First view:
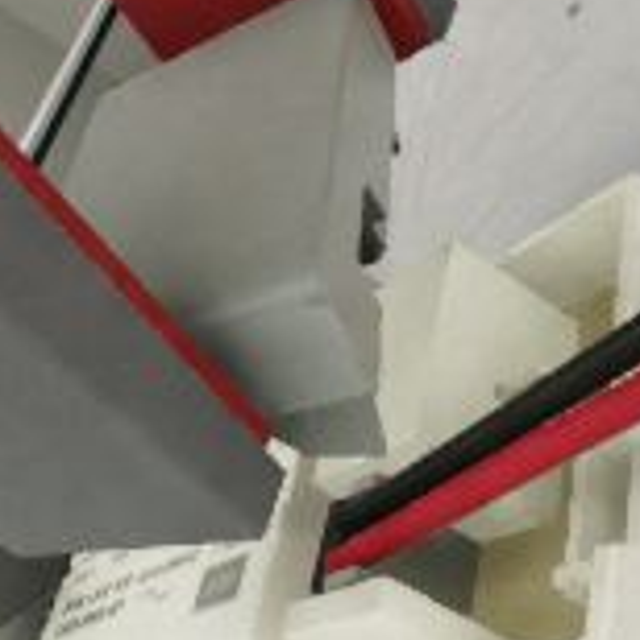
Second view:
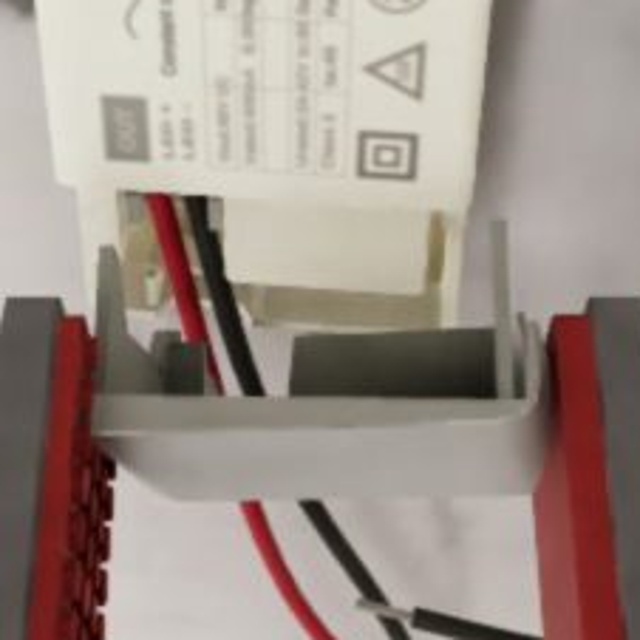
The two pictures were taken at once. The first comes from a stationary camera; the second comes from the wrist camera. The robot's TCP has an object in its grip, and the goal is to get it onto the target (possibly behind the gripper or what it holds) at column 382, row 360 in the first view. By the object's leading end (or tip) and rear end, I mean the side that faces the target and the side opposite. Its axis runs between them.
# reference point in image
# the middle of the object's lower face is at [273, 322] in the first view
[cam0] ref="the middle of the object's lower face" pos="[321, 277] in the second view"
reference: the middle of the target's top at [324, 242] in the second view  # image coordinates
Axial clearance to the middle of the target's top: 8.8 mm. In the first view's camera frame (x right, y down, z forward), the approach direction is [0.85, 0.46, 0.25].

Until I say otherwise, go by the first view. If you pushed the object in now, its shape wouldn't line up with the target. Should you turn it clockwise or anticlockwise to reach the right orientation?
Turn it clockwise.
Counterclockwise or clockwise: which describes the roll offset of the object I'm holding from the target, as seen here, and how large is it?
Counterclockwise, 11°.
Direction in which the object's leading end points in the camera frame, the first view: [0.55, 0.61, 0.57]
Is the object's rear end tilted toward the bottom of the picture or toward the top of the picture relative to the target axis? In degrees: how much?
Up, 20°
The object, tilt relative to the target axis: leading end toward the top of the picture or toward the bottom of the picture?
Down
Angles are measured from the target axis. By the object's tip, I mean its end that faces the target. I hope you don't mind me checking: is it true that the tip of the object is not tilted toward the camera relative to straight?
Yes
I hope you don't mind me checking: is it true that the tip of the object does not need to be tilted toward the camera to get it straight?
No
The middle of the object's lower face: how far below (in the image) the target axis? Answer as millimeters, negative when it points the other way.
1.9
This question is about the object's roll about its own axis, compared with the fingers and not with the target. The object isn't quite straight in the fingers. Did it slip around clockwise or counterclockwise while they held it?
It slipped around counterclockwise, 12 degrees.
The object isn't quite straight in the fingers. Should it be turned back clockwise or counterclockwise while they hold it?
It should be turned back clockwise, 12 degrees.
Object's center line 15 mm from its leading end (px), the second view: [319, 438]
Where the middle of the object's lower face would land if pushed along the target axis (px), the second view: [329, 216]
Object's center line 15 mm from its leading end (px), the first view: [181, 186]
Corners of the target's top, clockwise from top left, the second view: [220, 184], [433, 198], [425, 298], [223, 284]
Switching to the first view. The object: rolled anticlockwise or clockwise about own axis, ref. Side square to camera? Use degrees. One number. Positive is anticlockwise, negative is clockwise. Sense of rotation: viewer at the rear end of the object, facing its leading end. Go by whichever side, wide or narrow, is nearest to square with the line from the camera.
-28
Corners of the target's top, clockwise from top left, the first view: [357, 301], [456, 233], [414, 437], [309, 485]
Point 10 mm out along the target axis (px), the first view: [284, 301]
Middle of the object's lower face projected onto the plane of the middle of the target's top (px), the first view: [357, 372]
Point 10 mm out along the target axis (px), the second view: [316, 313]
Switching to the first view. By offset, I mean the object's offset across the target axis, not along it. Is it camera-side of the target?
No.
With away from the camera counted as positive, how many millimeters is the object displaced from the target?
2.8 mm
